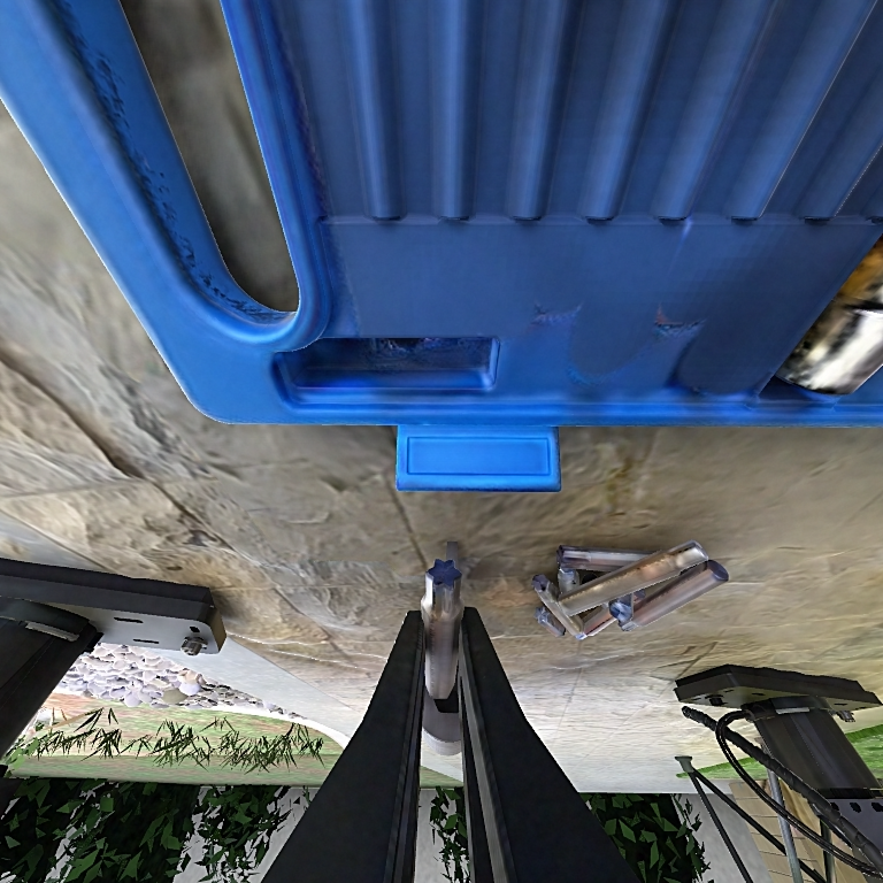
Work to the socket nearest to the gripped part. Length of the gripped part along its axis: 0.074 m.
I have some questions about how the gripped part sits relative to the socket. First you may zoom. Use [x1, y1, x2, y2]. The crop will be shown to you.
[380, 620, 500, 740]
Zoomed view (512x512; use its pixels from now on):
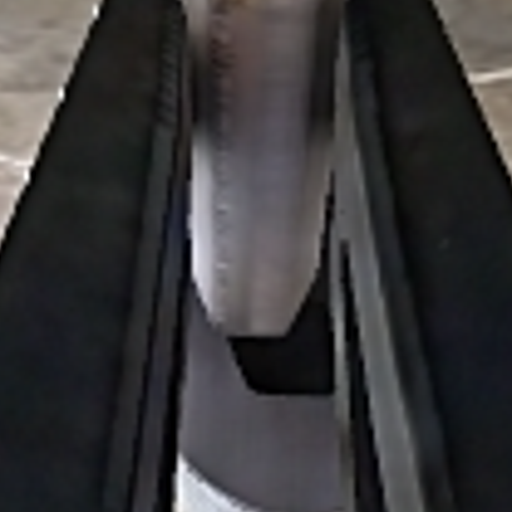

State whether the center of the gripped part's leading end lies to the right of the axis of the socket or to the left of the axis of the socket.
left

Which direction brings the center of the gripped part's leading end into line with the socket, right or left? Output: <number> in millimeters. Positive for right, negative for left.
3

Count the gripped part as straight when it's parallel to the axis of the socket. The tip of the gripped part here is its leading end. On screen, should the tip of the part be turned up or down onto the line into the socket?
up

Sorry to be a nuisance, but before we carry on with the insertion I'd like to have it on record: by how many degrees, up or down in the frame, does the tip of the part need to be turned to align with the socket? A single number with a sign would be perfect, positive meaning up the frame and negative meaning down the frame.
+4°

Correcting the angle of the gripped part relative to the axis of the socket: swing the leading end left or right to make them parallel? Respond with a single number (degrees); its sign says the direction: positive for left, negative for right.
-1

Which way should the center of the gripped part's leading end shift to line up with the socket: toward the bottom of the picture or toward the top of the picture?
down
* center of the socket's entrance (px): x=293, y=302
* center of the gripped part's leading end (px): x=253, y=268
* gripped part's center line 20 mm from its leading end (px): x=256, y=182
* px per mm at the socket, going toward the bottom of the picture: 14.6
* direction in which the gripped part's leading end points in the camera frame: [-0.02, 0.80, 0.60]
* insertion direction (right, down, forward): [0.00, 0.76, 0.65]
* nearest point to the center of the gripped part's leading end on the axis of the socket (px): x=293, y=298
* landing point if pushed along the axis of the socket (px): x=253, y=272
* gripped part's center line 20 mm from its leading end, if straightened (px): x=251, y=202
